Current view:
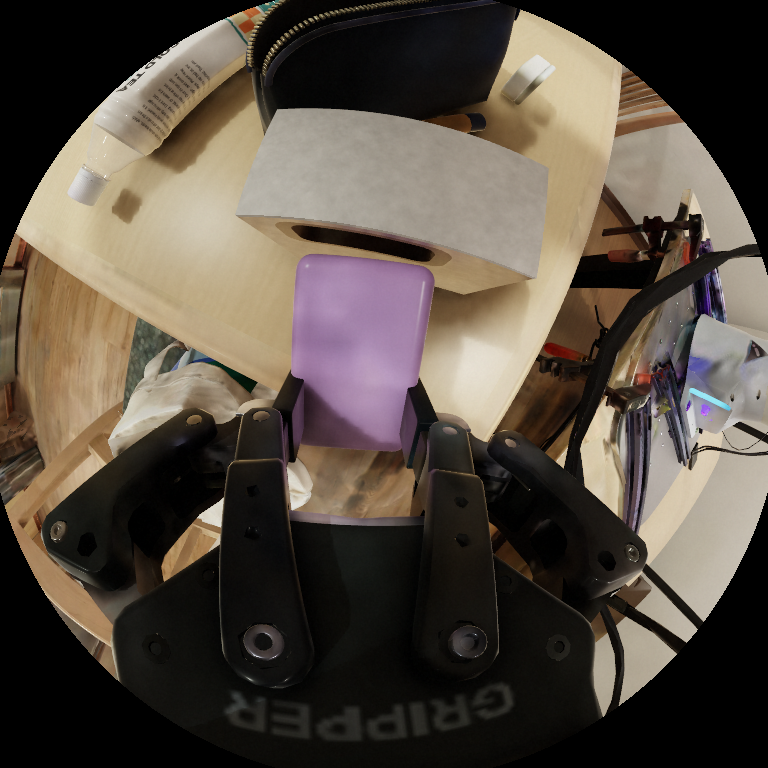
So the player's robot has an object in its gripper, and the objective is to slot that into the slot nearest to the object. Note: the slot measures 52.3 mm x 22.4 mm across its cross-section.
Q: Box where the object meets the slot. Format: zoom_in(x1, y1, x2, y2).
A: zoom_in(160, 120, 560, 520)
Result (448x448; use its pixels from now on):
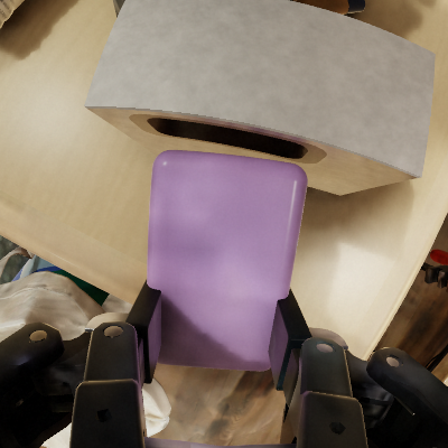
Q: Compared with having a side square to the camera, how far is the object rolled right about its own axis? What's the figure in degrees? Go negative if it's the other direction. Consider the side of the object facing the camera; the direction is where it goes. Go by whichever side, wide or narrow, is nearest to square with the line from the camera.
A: 1
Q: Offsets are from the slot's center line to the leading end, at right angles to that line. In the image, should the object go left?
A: Yes
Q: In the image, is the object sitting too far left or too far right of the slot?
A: Right
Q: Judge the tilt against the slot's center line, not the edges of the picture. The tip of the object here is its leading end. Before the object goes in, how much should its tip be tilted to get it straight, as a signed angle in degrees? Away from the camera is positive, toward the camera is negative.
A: +8°
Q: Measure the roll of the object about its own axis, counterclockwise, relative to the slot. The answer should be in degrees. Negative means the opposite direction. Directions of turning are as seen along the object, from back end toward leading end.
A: -6
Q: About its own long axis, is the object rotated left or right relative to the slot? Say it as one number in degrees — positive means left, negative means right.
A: -6
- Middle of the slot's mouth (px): [226, 137]
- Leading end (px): [232, 155]
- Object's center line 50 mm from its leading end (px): [216, 296]
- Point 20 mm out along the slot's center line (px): [213, 194]
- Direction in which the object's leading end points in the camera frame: [0.13, -0.92, -0.38]
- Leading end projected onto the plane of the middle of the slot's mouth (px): [236, 139]
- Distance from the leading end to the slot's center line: 3 mm
